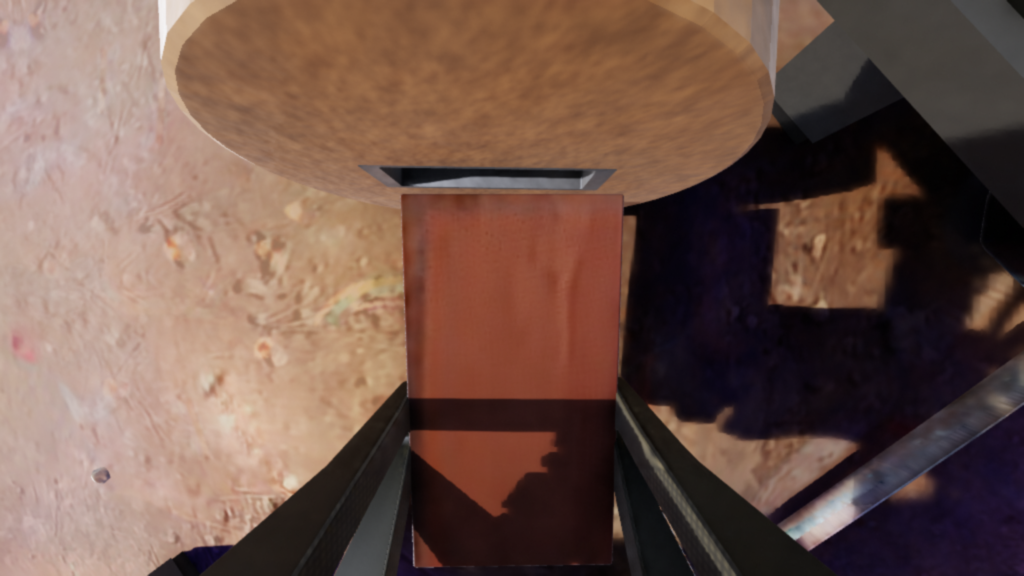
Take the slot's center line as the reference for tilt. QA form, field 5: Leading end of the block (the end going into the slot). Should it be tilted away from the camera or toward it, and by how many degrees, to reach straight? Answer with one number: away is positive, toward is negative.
3°
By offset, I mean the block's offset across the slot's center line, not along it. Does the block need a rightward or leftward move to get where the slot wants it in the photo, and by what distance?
Leftward, 7 mm
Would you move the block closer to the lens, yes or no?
No
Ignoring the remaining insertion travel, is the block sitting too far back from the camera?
No.
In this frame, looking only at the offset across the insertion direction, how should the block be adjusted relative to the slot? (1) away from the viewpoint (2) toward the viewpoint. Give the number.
1
